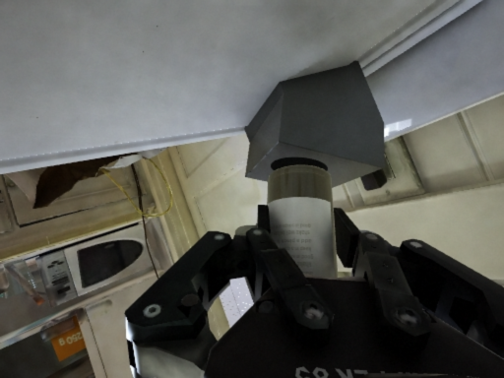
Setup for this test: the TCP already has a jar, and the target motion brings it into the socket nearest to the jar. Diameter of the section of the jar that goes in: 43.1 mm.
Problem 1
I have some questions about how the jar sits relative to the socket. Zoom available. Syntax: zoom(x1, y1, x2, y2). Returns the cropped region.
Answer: zoom(170, 110, 410, 350)
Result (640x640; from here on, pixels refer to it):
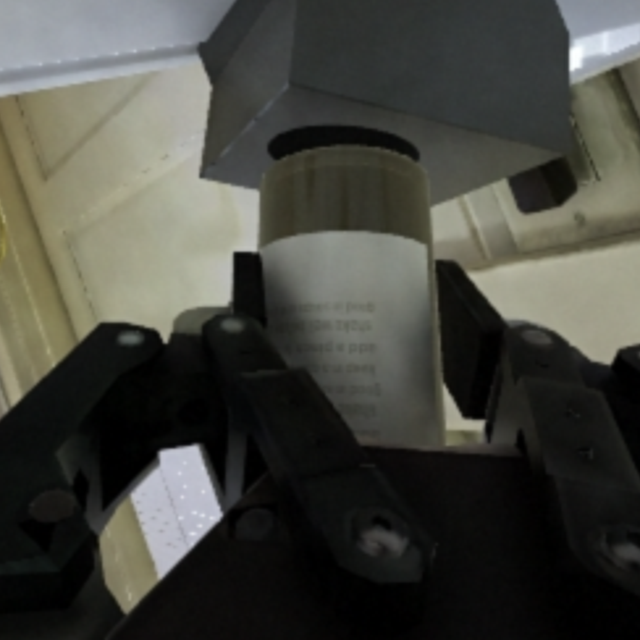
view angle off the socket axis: 69 degrees
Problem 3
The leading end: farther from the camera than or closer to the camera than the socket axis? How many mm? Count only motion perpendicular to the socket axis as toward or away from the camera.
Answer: Hard to tell from this view: probably between 28.0 mm closer and 18.0 mm closer. A closer look or another angle would help.
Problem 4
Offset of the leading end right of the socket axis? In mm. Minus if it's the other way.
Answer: 0.7
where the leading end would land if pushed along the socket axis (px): (346, 121)
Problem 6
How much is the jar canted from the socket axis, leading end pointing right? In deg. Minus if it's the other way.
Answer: -5
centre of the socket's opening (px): (341, 154)
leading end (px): (342, 178)
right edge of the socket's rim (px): (419, 159)
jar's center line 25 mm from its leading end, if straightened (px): (334, 271)
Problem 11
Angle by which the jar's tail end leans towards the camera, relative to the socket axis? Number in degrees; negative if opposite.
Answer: 5
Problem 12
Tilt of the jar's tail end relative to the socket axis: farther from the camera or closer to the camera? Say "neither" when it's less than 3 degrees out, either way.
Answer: closer
